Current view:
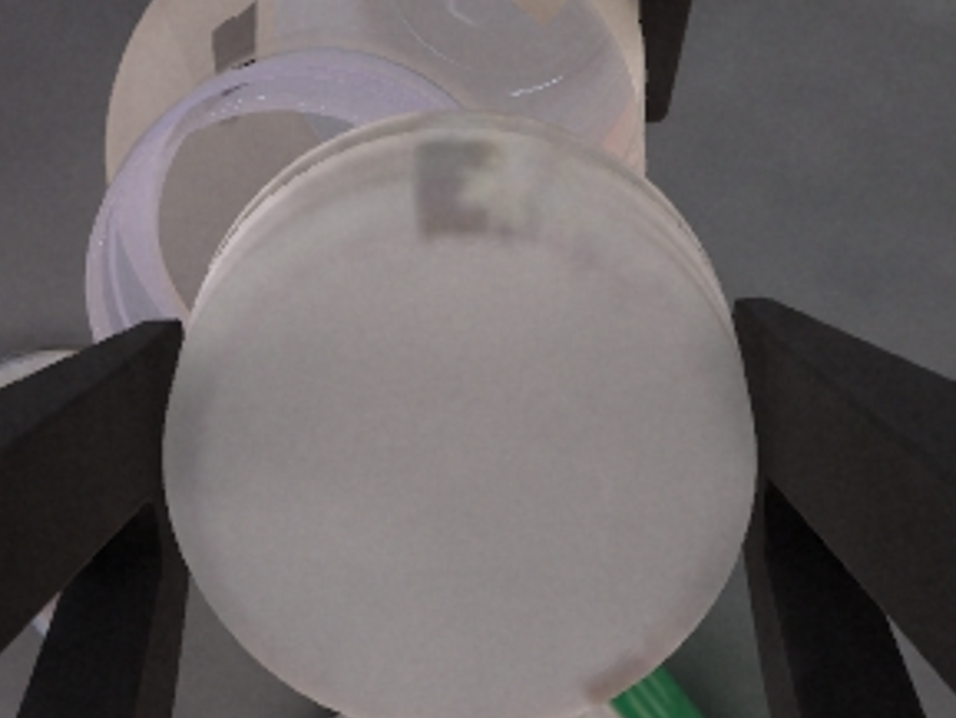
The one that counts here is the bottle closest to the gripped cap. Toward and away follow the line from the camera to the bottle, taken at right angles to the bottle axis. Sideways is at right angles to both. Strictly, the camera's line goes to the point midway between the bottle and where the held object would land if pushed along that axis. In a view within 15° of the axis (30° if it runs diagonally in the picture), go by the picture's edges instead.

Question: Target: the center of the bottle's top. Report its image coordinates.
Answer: (289, 301)
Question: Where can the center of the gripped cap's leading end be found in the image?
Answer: (461, 366)
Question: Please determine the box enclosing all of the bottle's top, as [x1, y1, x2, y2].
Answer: [82, 94, 500, 496]
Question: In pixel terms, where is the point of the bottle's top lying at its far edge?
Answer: (212, 478)
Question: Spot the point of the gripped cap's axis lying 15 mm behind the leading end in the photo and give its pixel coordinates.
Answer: (459, 449)
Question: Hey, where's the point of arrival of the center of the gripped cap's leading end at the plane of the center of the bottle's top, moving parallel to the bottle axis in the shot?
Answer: (469, 338)
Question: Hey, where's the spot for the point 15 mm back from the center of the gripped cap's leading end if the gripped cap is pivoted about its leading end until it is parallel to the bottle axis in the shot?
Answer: (437, 450)
